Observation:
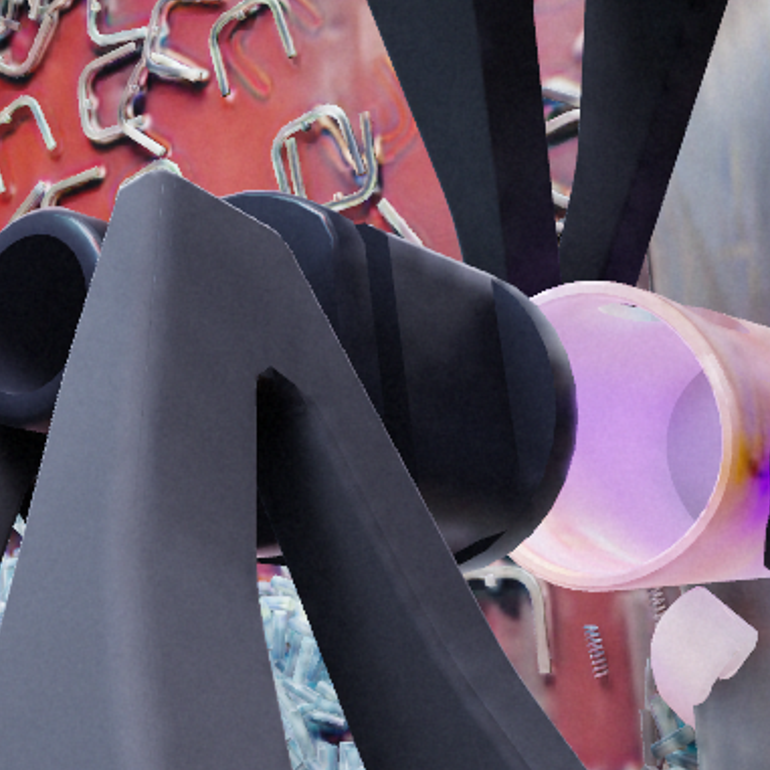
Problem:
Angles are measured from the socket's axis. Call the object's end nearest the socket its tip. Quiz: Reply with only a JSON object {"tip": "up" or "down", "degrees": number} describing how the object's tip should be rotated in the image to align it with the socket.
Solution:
{"tip": "up", "degrees": 4}
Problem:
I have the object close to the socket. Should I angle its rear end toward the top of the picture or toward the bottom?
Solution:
Bottom
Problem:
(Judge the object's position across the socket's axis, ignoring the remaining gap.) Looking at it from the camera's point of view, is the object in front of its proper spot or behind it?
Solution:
behind
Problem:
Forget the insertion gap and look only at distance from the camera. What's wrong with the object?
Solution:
Too far from the camera.
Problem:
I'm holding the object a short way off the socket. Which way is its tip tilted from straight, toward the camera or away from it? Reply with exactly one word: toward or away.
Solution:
toward
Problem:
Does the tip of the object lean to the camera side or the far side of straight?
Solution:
It leans to the camera side, by 2°.
